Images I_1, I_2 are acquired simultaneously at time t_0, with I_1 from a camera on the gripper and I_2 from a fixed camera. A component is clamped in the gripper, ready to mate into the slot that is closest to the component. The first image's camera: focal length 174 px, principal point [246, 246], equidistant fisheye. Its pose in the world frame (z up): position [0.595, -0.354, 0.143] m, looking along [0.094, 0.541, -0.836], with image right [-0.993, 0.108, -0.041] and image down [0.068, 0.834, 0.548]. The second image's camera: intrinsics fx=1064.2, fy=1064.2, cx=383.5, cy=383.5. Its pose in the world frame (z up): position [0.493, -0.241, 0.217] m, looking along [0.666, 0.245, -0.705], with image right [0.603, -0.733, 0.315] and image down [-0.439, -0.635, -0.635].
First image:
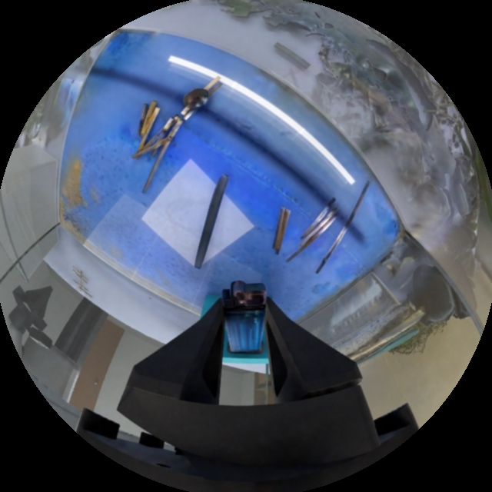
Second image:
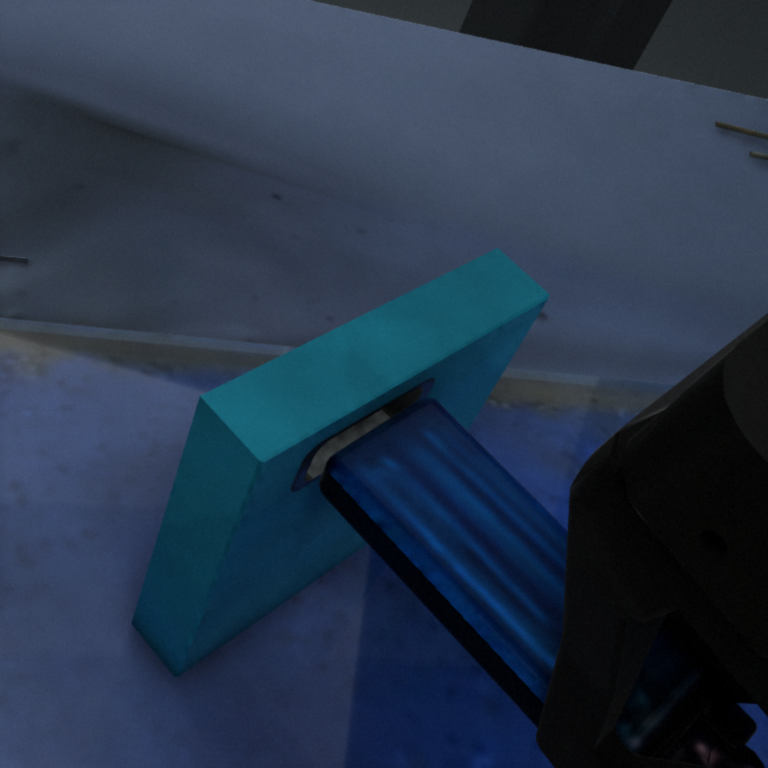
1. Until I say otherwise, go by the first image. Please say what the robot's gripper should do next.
Roll the component 5° clockwise, as seen from its tail end. Then guide it straight in.

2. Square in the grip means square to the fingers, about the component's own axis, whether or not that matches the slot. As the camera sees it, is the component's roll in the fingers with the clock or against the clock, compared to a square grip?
against the clock
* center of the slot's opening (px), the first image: [245, 347]
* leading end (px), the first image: [245, 346]
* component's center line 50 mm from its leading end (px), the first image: [244, 319]
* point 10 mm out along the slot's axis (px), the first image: [245, 342]
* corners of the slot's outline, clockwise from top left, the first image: [230, 341], [260, 341], [260, 352], [229, 352]
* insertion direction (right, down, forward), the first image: [0.01, 0.84, 0.55]
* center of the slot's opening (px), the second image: [365, 433]
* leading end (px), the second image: [371, 436]
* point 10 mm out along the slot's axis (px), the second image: [402, 471]
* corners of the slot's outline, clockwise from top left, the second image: [318, 446], [427, 382], [406, 421], [300, 486]
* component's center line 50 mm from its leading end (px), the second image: [570, 643]
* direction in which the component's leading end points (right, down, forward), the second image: [-0.67, -0.67, 0.32]
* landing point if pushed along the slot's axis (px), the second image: [366, 431]
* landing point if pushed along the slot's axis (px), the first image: [245, 347]

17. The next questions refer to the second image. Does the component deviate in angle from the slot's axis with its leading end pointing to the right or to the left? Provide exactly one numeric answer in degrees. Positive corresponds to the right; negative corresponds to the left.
0
